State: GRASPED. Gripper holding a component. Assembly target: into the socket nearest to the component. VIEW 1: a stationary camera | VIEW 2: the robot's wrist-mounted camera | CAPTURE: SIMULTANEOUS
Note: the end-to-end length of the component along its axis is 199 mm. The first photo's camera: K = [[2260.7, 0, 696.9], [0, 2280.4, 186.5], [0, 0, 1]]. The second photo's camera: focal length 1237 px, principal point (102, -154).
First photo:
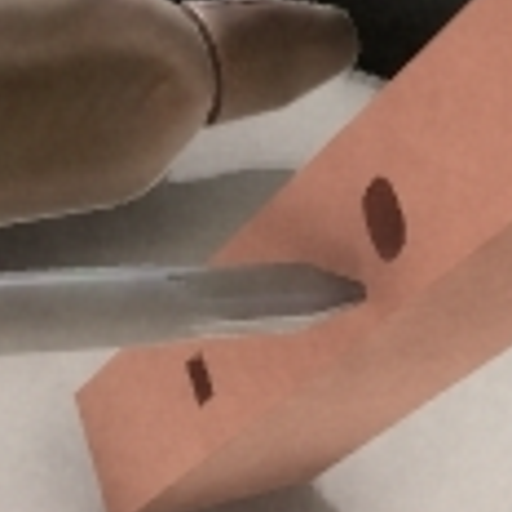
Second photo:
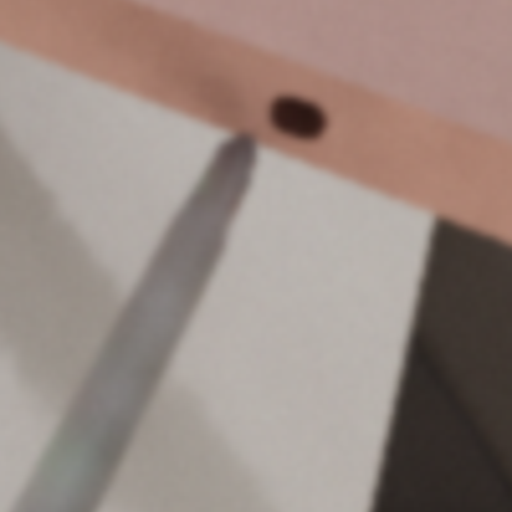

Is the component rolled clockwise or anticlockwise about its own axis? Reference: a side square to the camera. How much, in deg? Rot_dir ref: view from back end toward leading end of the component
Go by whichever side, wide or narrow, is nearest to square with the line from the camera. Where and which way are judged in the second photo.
Unclear from this view: probably between 8.0° clockwise and 28.0° anticlockwise. A closer look or another angle would help.

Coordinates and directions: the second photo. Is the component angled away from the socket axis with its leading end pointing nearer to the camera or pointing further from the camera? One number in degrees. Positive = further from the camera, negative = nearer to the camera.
9.4

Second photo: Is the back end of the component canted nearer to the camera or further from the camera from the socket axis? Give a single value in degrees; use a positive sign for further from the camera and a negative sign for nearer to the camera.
-9.4

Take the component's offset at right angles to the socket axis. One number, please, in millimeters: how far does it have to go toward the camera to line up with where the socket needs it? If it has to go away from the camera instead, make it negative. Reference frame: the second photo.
+4.4 mm

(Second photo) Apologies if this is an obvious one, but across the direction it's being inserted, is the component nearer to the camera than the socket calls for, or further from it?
further

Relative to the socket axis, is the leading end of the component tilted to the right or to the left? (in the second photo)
right

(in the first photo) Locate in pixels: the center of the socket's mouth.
(384, 218)

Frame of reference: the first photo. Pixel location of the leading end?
(363, 293)

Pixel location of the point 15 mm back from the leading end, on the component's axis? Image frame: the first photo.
(165, 304)

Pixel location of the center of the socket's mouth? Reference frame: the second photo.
(297, 118)

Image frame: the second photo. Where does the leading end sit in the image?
(248, 137)

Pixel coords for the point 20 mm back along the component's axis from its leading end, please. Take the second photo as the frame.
(185, 259)

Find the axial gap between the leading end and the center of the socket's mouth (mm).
1.3

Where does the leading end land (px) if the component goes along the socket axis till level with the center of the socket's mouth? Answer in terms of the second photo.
(252, 128)

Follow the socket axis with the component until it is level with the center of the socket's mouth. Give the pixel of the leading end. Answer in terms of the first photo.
(379, 290)
